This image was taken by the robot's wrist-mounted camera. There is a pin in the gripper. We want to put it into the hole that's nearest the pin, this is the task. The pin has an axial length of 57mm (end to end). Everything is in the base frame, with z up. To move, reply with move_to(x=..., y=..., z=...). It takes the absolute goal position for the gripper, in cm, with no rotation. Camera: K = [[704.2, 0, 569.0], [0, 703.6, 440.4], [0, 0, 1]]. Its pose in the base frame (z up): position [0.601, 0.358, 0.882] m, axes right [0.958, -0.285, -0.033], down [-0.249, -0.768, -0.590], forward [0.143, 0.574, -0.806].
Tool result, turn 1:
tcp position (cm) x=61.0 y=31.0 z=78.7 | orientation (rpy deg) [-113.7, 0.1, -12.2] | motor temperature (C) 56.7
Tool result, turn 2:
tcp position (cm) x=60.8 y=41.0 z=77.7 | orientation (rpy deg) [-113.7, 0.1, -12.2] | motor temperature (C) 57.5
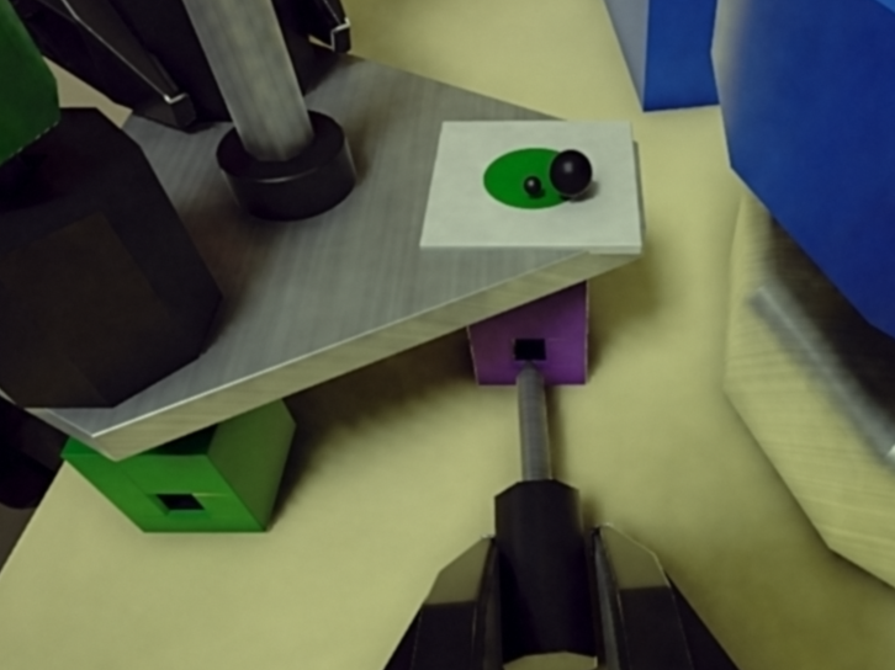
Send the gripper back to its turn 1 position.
move_to(x=61.0, y=31.0, z=78.7)
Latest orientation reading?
[-113.7, 0.1, -12.2]
